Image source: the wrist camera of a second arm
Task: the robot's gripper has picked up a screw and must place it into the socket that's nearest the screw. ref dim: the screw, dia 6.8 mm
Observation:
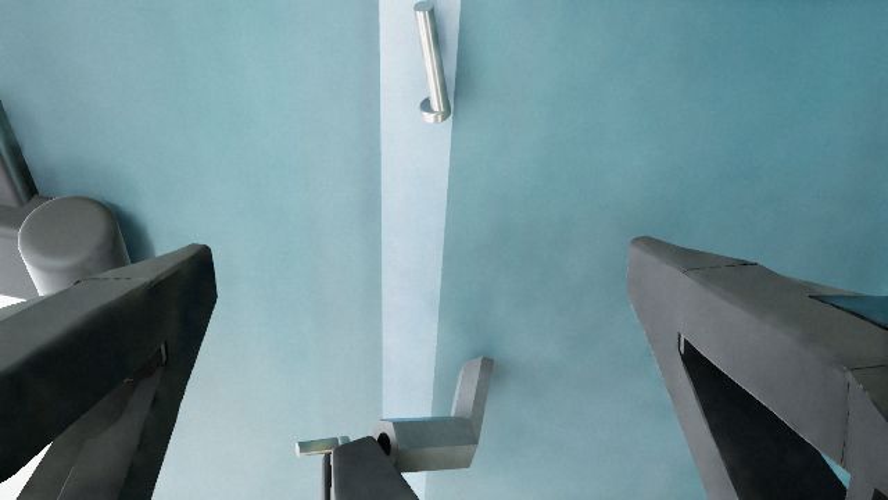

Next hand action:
Tilt the screw's rear end 4 degrees toward the top of the picture and 14 degrees to the near side, pivoting on its leading end. Then push it straight in.
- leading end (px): (349, 448)
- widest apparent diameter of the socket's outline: 28 px
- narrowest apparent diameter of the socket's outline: 14 px
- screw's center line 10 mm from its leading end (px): (313, 452)
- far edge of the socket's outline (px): (376, 446)
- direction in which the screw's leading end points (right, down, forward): [0.93, -0.05, 0.37]
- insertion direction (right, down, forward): [0.82, 0.06, 0.57]
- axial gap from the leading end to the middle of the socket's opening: 10.9 mm
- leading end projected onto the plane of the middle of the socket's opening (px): (383, 445)
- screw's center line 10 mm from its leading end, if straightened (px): (316, 449)
